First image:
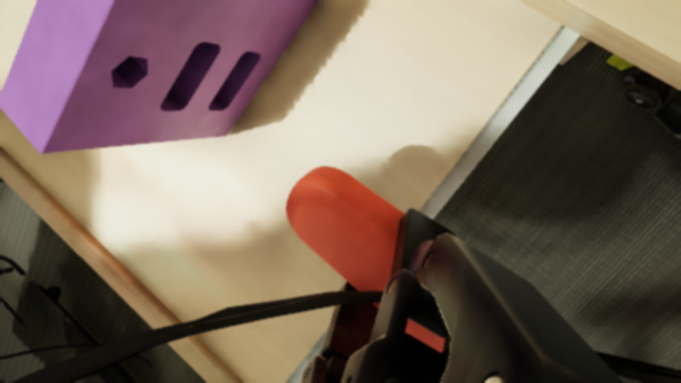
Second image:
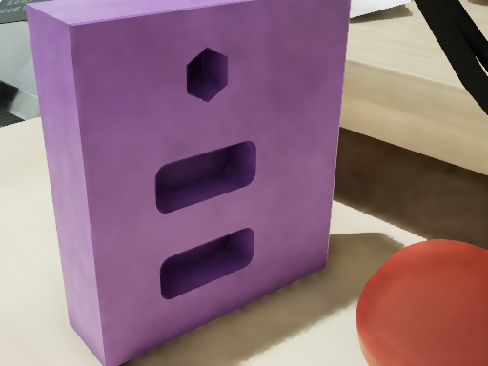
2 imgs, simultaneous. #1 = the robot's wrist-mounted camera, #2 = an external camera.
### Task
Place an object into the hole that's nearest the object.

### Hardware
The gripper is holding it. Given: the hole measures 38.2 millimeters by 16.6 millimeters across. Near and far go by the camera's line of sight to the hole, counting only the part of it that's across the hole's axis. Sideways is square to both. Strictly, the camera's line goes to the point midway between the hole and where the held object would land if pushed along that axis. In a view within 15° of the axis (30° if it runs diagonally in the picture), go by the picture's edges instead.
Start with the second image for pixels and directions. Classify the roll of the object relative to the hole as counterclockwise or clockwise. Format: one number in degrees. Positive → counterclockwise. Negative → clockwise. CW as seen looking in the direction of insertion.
21
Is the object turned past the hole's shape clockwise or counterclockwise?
counterclockwise
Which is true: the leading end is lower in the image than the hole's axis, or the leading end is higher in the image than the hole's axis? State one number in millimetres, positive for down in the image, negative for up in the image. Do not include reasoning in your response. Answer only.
-0.2
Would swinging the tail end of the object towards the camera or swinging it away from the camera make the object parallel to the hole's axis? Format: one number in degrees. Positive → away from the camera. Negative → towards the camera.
-7
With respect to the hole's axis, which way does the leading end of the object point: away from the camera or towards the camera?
towards
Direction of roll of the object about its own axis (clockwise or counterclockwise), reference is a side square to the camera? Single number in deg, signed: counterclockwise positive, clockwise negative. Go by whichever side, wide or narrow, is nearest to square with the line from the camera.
-29
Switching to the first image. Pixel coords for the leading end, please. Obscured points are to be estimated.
[296, 186]
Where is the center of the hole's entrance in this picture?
[190, 78]
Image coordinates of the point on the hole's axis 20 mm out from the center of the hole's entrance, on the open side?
[219, 108]
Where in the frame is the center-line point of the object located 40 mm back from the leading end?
[371, 246]
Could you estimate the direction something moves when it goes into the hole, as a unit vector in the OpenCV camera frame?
[-0.70, -0.70, 0.15]
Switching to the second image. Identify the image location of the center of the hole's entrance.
[208, 175]
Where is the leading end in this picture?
[378, 282]
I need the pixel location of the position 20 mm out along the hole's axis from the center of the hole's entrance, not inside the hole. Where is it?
[247, 200]
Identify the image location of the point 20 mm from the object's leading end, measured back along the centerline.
[453, 326]
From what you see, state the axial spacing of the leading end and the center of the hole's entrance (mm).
69.5 mm
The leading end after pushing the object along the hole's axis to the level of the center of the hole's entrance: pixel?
[209, 175]
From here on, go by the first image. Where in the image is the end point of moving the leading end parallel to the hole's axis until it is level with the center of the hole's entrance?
[191, 77]
